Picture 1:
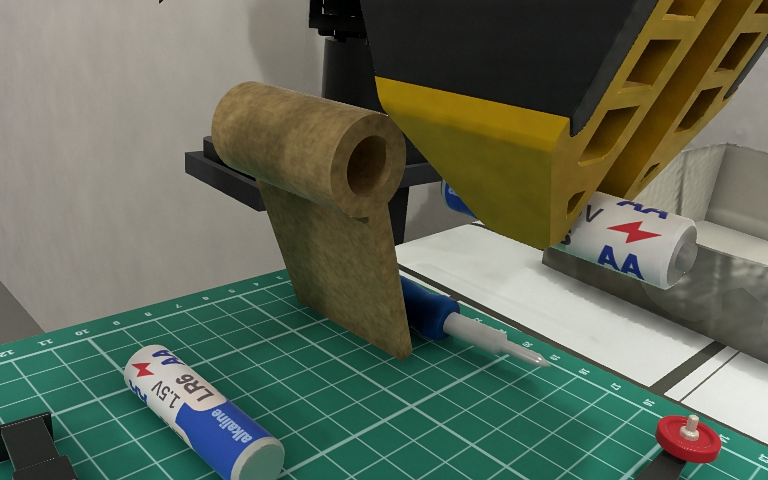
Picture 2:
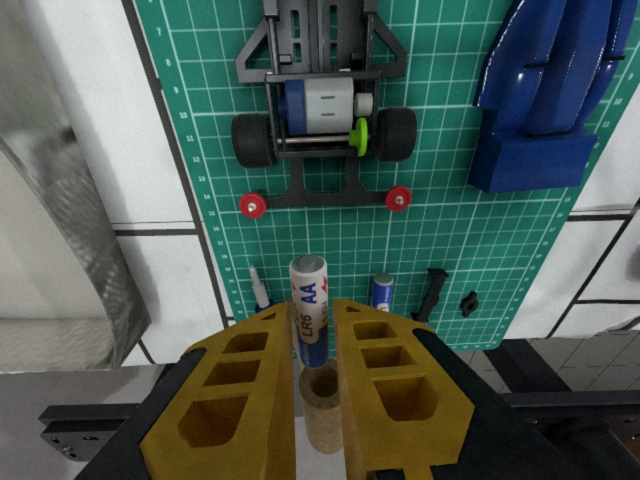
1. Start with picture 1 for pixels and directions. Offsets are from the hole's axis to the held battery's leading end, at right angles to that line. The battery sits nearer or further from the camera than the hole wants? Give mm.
Further, 3 mm.
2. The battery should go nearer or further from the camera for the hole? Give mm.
Nearer, 3 mm.
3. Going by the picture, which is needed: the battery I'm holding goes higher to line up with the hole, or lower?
lower
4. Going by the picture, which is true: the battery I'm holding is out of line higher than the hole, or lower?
higher
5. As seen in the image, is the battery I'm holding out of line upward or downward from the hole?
upward
